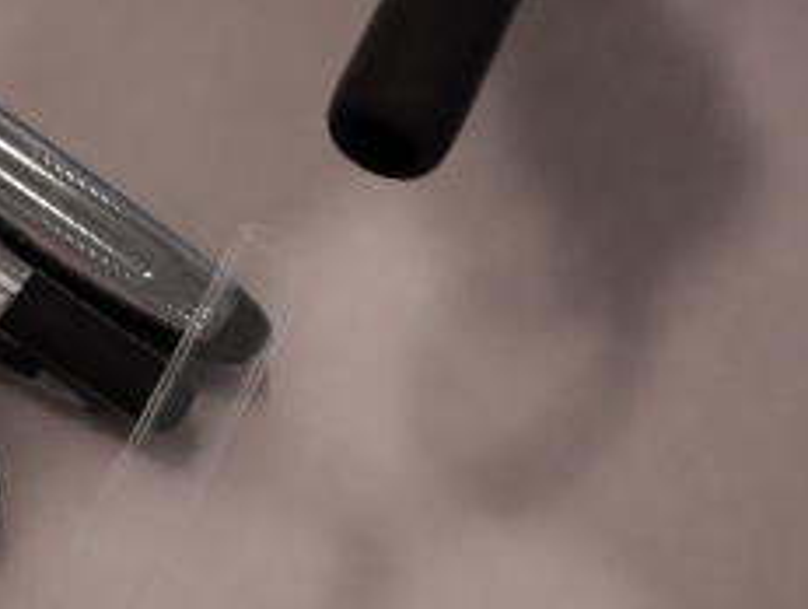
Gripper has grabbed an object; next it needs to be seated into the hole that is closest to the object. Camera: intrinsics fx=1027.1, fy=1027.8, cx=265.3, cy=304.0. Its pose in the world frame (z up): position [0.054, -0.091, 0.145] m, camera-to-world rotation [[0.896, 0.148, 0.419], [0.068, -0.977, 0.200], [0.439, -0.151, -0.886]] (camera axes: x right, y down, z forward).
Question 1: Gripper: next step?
Swing the object's tail end 8 deg to the near side, pivoting on its leading end. Shift the object 3.0 mm right and 1.7 mm to the far side. Then guide it straight in.
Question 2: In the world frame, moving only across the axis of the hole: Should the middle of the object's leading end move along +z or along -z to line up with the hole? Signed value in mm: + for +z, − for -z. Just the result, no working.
-0.6
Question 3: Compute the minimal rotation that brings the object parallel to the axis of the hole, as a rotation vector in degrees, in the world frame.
[-7, 3, -2]
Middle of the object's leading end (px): (279, 245)
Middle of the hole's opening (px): (380, 144)
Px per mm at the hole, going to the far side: 6.9
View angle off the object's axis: 77 deg
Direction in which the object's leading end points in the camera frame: [0.45, -0.88, 0.18]
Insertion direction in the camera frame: [0.43, -0.85, 0.31]
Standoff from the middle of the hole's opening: 10.9 mm
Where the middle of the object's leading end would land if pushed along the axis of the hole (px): (346, 114)
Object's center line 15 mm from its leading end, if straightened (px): (175, 447)
